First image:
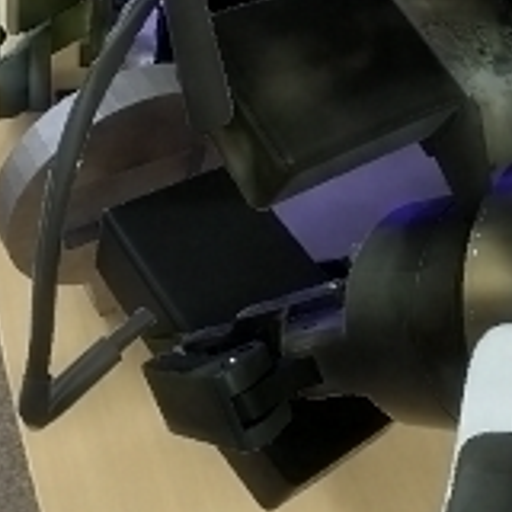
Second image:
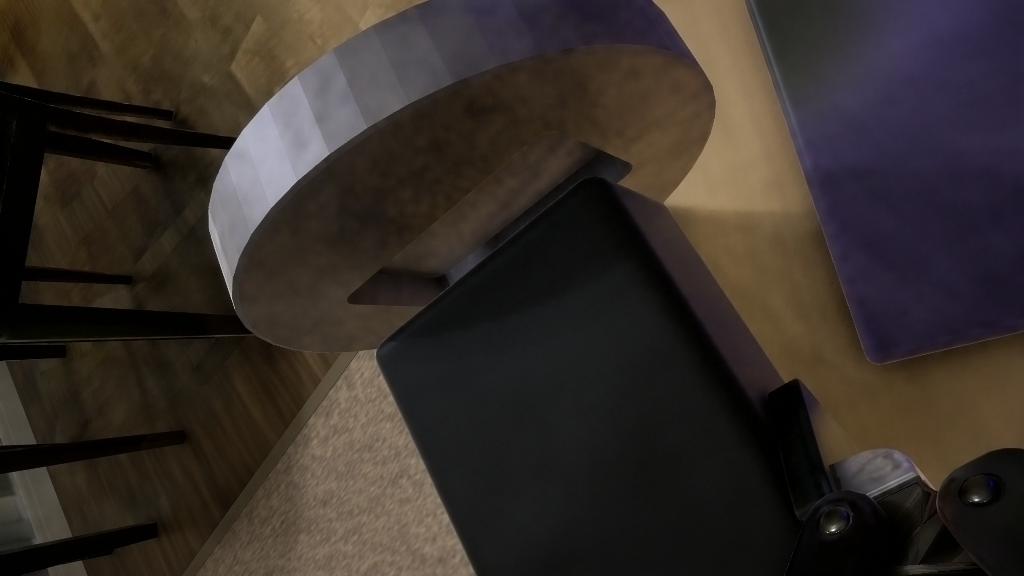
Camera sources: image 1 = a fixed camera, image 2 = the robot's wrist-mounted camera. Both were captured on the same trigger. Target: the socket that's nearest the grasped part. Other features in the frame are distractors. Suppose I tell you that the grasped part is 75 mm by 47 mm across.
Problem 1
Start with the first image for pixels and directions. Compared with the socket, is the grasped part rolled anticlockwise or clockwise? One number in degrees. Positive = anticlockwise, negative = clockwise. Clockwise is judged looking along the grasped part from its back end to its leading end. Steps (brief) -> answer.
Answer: Across its leading end, its midline runs from (96, 235) to (221, 186)
Matched to the socket, that would run from (96, 237) to (221, 184)
So it's rolled about 3° clockwise
=> -3
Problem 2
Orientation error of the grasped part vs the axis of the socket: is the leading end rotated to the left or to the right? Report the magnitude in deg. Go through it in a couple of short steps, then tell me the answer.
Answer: Leading end at (161, 210)
50 mm back along its center line: (219, 290)
If it were straight, that would be at (216, 289)
The difference has a component of 2.3 px to the right
At about 2.2 px/mm, that's 2.3 / 2.2 = 1.0 mm
Its back end leans asin(1.0 / 50) = 1° that way, so its leading end points to the left
=> 1° left
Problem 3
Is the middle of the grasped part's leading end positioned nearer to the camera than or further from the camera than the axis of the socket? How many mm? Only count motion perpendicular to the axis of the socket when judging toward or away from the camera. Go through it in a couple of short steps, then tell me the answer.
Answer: The first image: leading end at (161, 210), socket at (135, 198)
The second image: leading end at (516, 270), socket at (490, 234)
Let g be the gap along the axis, d the offset away from the first image's camera, and s the offset to the right in the first image
s ≈ 7.4 mm
In the first image it looks 11.9 mm out along the axis: 0.86 g + 0.52 d - 0.01 s = 11.9
In the second image it looks 1.9 mm across the axis (right is positive): 0.81 d + 0.59 s = 1.9
Solving: g = 15.8 mm, d = -3.0 mm
=> 3.0 mm nearer
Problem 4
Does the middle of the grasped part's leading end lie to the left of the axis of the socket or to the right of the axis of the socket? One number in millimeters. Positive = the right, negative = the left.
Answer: +7.4
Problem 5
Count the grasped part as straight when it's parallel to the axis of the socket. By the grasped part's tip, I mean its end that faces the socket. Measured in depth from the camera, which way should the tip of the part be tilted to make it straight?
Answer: Away from the camera
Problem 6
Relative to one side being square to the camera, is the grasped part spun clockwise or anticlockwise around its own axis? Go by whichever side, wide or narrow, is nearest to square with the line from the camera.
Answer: clockwise
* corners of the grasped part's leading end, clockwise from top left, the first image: (101, 207), (231, 158), (211, 212), (91, 261)
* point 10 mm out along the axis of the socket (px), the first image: (144, 212)
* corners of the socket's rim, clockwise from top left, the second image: (339, 304), (547, 126), (638, 166), (452, 307)
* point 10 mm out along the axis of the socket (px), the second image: (505, 265)
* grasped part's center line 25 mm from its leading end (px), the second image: (563, 354)
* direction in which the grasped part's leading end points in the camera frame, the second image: [-0.46, -0.83, 0.31]
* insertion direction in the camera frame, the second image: [-0.41, -0.85, 0.33]
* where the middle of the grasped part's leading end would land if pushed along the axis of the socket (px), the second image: (491, 220)
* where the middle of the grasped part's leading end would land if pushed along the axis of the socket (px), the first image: (145, 187)
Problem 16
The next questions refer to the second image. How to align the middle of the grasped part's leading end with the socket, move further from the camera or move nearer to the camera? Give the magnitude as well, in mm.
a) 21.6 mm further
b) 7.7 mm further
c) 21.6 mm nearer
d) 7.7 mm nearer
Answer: b
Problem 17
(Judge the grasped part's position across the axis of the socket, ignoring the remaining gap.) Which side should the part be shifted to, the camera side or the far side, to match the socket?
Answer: The far side, 7.7 mm.
